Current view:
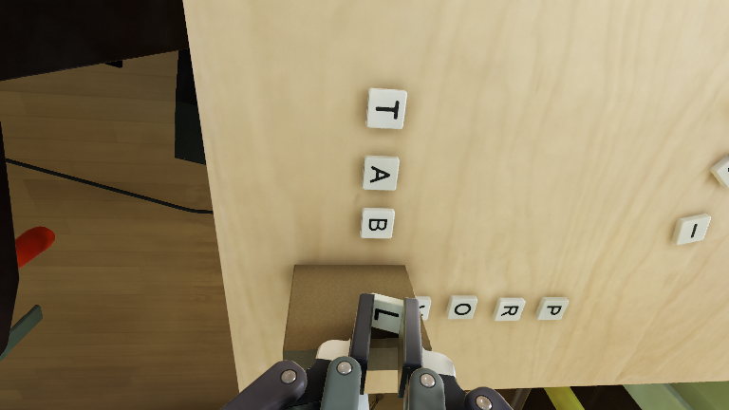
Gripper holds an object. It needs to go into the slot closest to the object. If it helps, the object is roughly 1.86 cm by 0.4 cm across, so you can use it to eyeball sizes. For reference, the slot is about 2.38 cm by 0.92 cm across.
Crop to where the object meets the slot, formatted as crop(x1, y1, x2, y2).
crop(320, 260, 440, 380)
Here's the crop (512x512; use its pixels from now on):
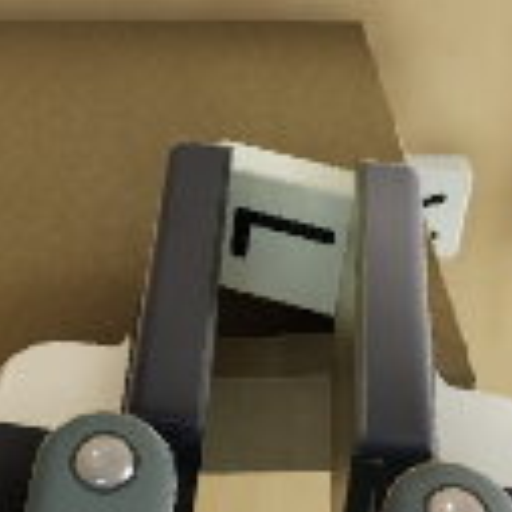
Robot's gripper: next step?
Roll the object 20 deg counterclockwise, as seen from its tail end. Then guide it straight in.
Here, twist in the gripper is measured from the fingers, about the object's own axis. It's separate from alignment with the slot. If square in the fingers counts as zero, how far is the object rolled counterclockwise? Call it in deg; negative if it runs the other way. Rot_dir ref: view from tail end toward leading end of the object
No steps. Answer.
-9
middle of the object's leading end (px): (276, 289)
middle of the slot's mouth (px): (259, 303)
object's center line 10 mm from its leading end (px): (285, 226)
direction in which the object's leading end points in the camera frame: [-0.07, 0.87, 0.48]
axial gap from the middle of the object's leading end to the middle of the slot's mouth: 0.27 cm
